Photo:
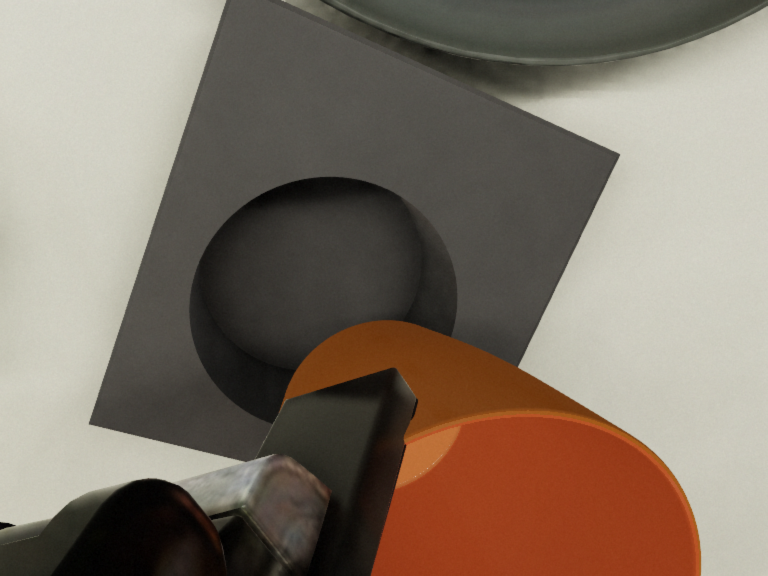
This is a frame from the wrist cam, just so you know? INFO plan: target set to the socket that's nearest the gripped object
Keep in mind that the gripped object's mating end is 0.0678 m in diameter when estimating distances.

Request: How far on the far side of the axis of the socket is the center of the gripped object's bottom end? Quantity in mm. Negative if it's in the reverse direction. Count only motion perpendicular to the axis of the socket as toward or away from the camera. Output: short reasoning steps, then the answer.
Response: Leading end at [377, 409], socket at [328, 311]
Gap along the axis ≈ 3.5 mm
Pushed straight in, it lands at [375, 403]
Its miss has a component of 102.0 px to the far side
Scale that way ≈ 3.41 px/mm
Offset = 102.0 / 3.41 = 29.9 mm
So: 29.9

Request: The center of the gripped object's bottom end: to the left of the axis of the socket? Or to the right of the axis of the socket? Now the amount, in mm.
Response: right, 3.4 mm

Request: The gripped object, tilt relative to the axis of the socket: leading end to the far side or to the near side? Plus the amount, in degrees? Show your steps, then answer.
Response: If it were straight, the gripped object would be seen about 30° from end-on
It's seen about 30° from end-on
Its rear end leans 30 - 30 = 0°
So: 0°

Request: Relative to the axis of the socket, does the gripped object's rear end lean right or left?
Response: right

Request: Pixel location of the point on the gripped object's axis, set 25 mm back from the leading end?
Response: [400, 457]

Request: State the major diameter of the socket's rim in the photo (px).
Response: 270 px

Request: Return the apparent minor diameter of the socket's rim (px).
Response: 250 px

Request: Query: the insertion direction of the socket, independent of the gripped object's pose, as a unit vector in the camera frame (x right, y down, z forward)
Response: [-0.19, -0.31, 0.93]

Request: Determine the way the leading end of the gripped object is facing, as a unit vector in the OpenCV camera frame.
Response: [-0.22, -0.28, 0.93]

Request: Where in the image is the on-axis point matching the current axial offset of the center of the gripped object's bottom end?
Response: [330, 316]

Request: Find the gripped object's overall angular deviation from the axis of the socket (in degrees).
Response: 3°
